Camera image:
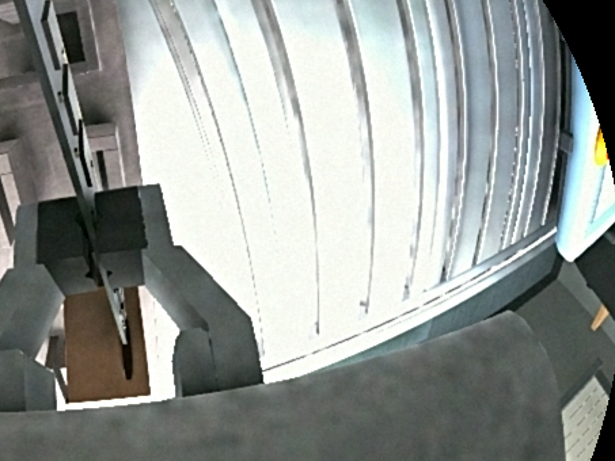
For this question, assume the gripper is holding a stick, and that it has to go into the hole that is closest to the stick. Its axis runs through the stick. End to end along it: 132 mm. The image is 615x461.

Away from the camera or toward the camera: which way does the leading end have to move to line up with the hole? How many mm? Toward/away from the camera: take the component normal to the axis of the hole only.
12.1 mm toward
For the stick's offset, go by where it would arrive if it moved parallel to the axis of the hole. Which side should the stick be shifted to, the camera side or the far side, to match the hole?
The camera side, 12.1 mm.
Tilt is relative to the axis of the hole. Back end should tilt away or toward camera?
toward
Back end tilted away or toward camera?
away
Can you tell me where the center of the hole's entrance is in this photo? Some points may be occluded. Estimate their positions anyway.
(124, 339)
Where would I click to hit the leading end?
(121, 308)
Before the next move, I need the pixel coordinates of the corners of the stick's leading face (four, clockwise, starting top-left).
(116, 275), (119, 275), (127, 343), (123, 344)
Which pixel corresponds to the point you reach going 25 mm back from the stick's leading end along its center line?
(112, 276)
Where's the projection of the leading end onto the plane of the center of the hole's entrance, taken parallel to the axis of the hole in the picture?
(122, 310)
